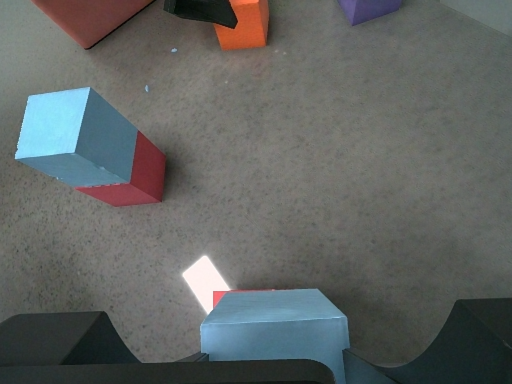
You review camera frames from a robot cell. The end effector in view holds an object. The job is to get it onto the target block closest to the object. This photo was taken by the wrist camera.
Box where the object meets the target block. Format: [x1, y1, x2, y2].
[160, 104, 440, 384]
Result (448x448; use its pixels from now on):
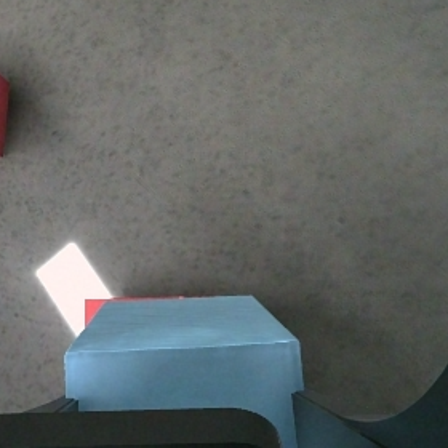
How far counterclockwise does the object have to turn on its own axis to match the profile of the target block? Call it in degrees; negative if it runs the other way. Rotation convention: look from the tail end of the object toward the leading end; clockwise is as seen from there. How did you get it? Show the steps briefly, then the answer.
Across its leading end, its midline runs from [104, 379] to [258, 373]
Matched to the target block, that would run from [104, 379] to [258, 373]
So it's rolled about 0°
Answer: 0
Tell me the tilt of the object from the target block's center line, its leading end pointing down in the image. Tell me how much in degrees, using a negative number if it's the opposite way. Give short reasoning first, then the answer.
Leading end at [181, 376]
20 mm back along its center line: [183, 398]
If it were straight, that would be at [174, 386]
The difference has a component of 12.1 px down in the image
At about 3.21 px/mm, that's 12.1 / 3.21 = 3.8 mm
Its tail end leans asin(3.8 / 20) = 11° that way, so its leading end points up in the image
Answer: -11
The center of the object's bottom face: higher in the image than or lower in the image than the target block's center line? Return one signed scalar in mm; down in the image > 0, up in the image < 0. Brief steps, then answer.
Leading end at [181, 376], target block at [148, 371]
Gap along the axis ≈ 13.4 mm
Pushed straight on, it lands at [184, 371]
Its miss has a component of 1.3 px up in the image
Scale that way ≈ 2.6 px/mm
Offset = 1.3 / 2.6 = 0.5 mm
Answer: -0.5
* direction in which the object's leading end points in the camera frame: [0.03, 0.16, 0.99]
